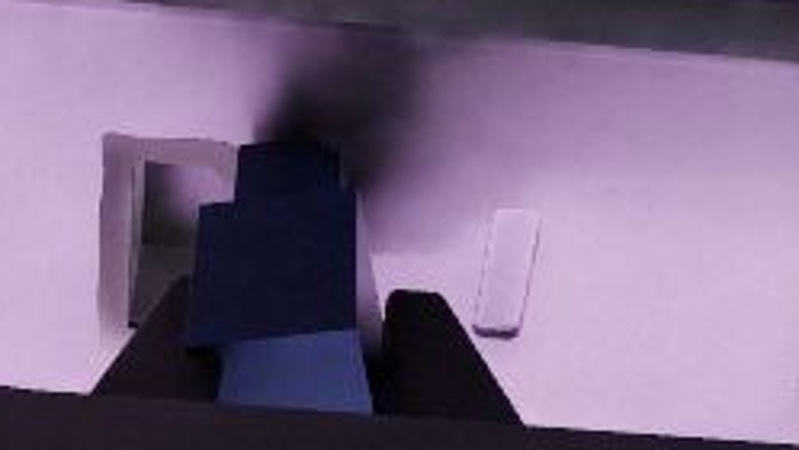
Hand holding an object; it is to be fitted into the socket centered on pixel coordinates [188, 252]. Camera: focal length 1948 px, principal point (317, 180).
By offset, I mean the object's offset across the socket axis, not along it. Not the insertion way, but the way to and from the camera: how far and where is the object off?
6.3 mm too close to the camera

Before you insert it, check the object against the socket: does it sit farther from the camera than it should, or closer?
Closer

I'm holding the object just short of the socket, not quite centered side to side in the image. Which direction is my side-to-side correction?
Leftward.

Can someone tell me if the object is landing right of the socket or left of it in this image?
It's landing right of it.

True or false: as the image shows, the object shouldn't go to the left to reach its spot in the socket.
False
